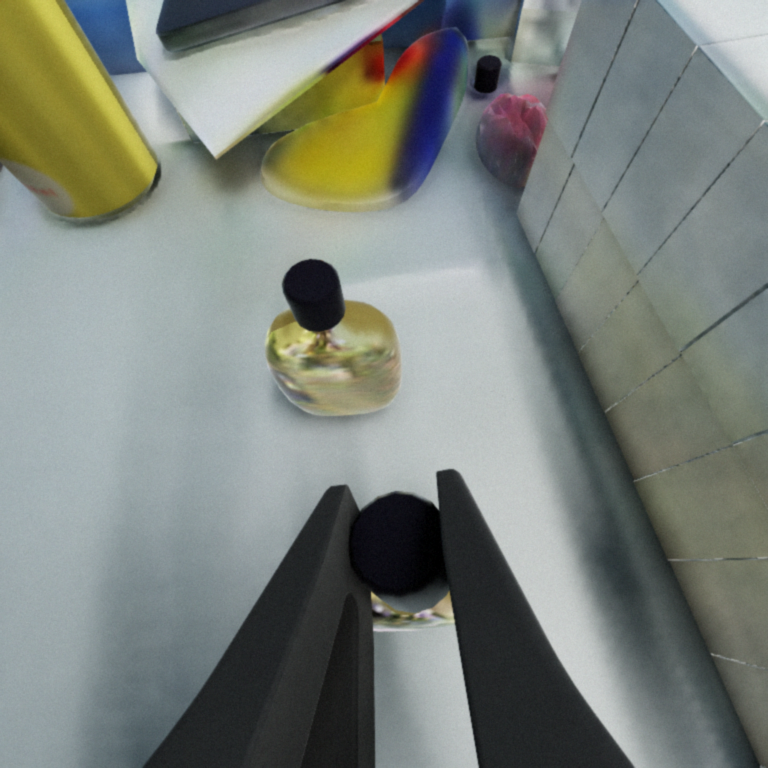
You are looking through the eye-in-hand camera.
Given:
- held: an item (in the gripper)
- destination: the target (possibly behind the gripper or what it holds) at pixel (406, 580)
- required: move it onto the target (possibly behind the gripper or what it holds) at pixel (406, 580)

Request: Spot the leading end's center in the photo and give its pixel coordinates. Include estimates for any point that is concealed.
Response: (411, 562)
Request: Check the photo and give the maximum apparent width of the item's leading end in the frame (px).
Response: 95 px
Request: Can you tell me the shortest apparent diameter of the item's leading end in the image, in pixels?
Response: 87 px
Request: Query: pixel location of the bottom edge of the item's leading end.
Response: (411, 613)
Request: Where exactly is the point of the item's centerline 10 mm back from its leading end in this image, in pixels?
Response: (401, 546)
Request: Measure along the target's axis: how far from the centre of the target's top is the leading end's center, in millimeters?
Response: Can't tell exactly when looking along the axis: roughly 7 to 18 mm. A side view would settle it.
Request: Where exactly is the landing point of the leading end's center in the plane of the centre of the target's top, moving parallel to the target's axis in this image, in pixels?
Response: (411, 563)
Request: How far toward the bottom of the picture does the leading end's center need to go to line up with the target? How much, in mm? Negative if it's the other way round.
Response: 3.0
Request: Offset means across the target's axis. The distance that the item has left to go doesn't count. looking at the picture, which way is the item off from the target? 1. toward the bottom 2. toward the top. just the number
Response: 2
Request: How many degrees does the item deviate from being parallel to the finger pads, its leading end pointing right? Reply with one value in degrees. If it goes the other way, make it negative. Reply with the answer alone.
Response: 0
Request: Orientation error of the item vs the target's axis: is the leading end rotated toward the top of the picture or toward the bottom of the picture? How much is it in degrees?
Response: Down, 13°
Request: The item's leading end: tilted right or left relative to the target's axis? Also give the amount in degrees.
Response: Right, 10°
